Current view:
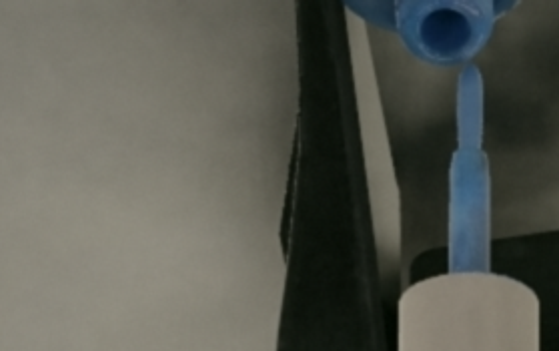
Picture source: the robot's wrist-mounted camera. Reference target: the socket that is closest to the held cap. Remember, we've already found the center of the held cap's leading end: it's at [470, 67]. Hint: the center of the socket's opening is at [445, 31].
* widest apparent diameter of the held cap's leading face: 21 px
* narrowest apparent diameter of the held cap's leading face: 13 px
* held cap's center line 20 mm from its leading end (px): [469, 200]
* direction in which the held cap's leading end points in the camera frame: [0.01, -0.93, 0.38]
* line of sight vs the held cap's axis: 53°
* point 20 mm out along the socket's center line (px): [452, 126]
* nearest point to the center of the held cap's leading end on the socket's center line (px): [446, 41]
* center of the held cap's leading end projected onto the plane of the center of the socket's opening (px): [469, 57]
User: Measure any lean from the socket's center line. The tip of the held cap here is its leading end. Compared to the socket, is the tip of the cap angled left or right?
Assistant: Right.
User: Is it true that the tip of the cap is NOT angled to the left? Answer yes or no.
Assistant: yes
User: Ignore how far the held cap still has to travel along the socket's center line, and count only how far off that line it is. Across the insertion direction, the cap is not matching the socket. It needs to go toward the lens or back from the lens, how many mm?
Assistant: Toward the lens, 4 mm.
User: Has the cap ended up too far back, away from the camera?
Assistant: Yes
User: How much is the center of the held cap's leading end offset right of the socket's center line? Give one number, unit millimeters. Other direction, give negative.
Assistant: 3
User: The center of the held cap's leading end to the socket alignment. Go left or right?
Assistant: left
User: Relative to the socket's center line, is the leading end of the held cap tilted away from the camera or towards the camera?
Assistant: towards
